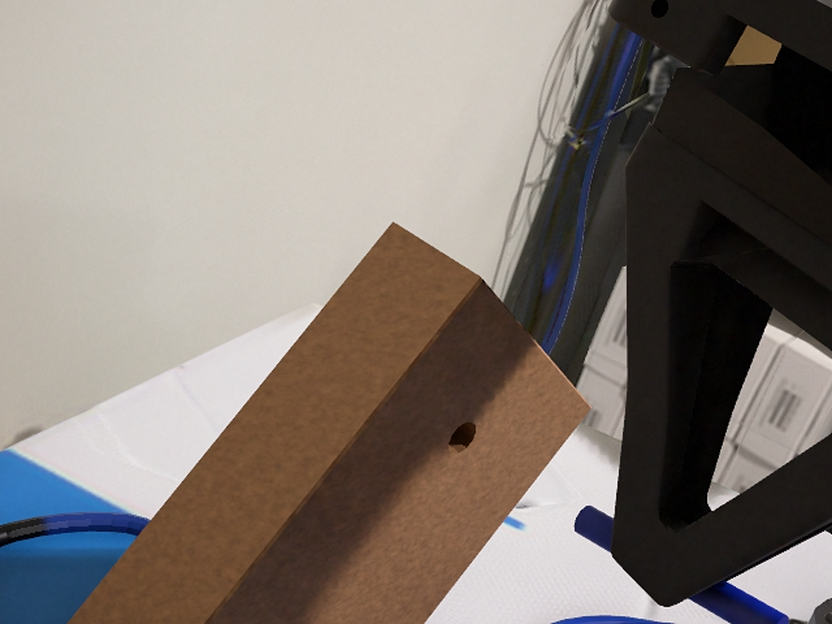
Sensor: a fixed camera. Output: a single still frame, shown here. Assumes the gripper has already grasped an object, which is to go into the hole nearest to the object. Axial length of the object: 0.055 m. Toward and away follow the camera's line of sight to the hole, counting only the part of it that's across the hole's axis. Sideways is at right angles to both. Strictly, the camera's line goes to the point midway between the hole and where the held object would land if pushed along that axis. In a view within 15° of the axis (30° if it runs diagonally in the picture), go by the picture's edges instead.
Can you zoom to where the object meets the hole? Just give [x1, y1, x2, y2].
[400, 360, 630, 590]
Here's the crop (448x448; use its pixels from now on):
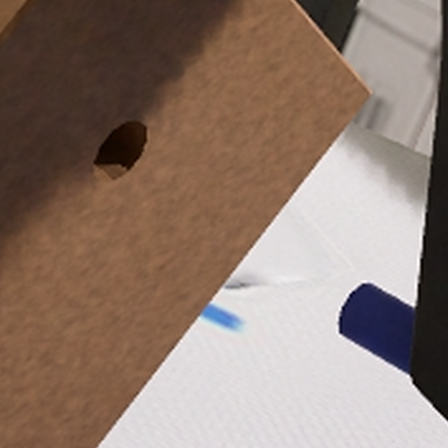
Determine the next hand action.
Swing the object's back end 7 degrees toward the bottom of the picture and 4 degrees further from the camera, pivoting on its leading end. Shift the object 2.0 mm toward the bottom of the picture. Then guide it straight in.
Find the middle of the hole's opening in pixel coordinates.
(120, 151)
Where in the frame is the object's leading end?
(357, 310)
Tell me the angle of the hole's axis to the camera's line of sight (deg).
58 degrees
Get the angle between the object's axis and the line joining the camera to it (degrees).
62 degrees
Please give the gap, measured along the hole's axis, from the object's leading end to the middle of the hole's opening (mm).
33.3 mm
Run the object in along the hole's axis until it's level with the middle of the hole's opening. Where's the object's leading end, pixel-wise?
(132, 137)
